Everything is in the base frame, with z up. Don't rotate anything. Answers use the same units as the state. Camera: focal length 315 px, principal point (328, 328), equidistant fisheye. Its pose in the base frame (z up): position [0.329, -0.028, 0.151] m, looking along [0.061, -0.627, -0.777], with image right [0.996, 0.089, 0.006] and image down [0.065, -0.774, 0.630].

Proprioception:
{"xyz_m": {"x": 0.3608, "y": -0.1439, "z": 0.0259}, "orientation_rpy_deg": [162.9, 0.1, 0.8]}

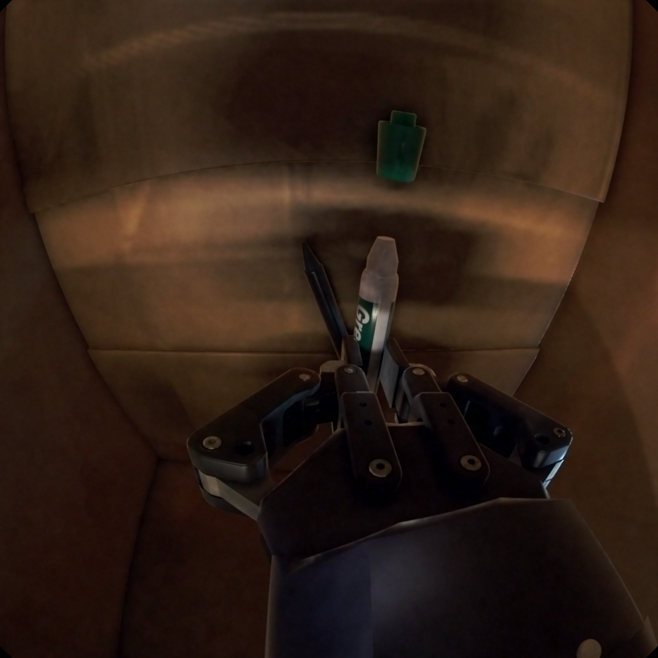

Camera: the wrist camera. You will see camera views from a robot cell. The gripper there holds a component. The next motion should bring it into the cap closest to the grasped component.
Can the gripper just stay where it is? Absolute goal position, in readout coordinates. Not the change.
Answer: {"x": 0.3608, "y": -0.1439, "z": 0.0259}
